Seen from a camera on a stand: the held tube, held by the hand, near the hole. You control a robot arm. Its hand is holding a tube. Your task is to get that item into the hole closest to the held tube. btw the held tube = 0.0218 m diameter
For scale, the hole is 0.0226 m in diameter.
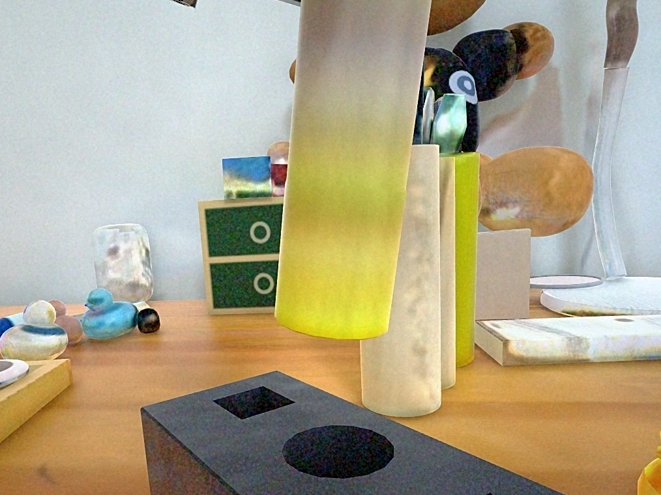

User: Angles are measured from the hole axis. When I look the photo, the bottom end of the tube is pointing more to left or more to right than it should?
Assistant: left

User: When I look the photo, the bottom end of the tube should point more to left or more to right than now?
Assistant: right

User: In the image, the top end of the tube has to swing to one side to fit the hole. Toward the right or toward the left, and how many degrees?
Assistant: Toward the left, 9°

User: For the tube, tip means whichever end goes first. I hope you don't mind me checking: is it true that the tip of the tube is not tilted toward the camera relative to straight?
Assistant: Yes

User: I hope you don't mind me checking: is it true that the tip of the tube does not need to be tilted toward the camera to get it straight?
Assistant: No

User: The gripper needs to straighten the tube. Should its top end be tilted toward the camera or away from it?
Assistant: away
